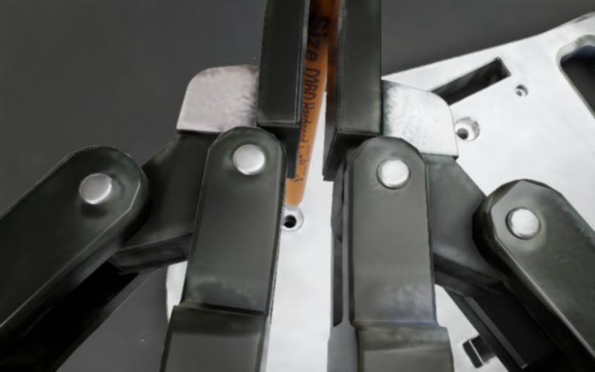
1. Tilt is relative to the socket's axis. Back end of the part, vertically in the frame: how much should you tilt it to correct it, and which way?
5°, down
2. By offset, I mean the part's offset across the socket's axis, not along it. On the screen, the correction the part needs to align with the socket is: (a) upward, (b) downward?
(a) upward
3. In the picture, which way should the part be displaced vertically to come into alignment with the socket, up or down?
Up
